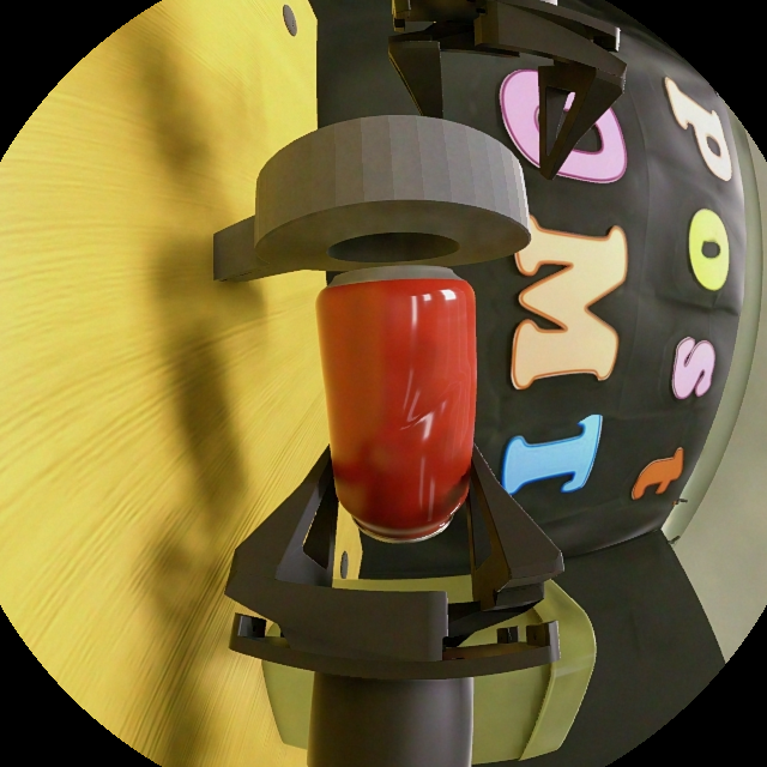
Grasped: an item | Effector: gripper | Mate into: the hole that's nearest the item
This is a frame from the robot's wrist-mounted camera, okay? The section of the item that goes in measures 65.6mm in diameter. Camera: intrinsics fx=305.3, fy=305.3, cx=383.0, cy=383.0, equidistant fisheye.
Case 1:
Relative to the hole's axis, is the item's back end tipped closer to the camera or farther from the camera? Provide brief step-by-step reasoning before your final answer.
Leading end at (393, 271)
50 mm back along its center line: (398, 389)
If it were straight, that would be at (398, 390)
The difference has a component of 1.3 px farther from the camera
At about 0.54 px/mm, that's 1.3 / 0.54 = 2.4 mm
Its back end leans asin(2.4 / 50) = 3° that way, so its leading end points closer to the camera
Answer: farther
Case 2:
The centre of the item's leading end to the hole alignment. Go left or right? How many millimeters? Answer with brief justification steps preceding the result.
Leading end at (393, 271), hole at (393, 250)
Gap along the axis ≈ 16.7 mm
Pushed straight in, it lands at (391, 233)
Its miss has a component of 1.3 px left
Scale that way ≈ 2.14 px/mm
Offset = 1.3 / 2.14 = 0.6 mm
Answer: right, 0.6 mm
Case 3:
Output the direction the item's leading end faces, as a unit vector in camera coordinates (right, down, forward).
[-0.05, -0.97, -0.26]
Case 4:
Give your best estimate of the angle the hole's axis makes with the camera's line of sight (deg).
77°
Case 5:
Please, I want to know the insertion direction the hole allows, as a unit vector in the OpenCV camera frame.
[-0.05, -0.98, -0.21]
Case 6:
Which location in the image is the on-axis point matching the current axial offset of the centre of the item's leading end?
(395, 281)
